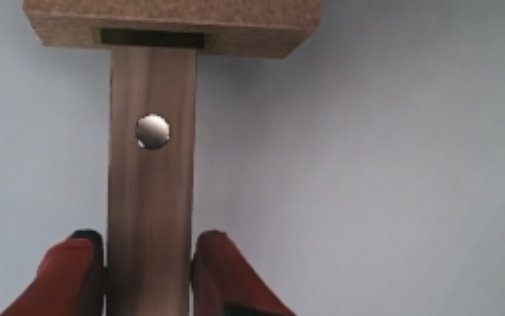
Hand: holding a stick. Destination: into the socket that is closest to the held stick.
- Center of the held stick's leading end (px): (153, 47)
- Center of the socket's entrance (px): (154, 39)
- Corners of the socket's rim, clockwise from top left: (98, 27), (212, 34), (203, 49), (101, 43)
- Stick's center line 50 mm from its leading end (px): (147, 279)
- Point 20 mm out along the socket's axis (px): (151, 135)
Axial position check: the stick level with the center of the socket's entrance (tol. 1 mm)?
Yes
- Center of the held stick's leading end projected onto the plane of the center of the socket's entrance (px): (153, 43)
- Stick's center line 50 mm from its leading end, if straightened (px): (145, 285)
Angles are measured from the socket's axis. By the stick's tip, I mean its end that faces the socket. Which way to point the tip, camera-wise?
Away from the camera.
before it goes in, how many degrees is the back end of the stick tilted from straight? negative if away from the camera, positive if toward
-7.2°
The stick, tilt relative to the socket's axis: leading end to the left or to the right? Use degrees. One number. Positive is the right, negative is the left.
-0.5
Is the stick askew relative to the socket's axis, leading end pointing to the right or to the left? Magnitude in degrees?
Left, 0.5°
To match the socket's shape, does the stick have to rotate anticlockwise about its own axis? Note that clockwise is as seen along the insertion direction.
Yes
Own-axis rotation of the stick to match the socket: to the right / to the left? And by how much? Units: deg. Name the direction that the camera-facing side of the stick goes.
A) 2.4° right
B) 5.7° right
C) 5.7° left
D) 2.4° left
C
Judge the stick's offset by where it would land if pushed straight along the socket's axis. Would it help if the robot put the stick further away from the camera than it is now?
No
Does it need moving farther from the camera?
No.
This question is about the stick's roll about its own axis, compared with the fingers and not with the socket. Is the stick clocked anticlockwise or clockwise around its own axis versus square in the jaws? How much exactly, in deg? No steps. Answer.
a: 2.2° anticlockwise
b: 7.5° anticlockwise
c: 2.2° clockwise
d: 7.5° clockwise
d
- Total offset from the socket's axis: 3.4 mm
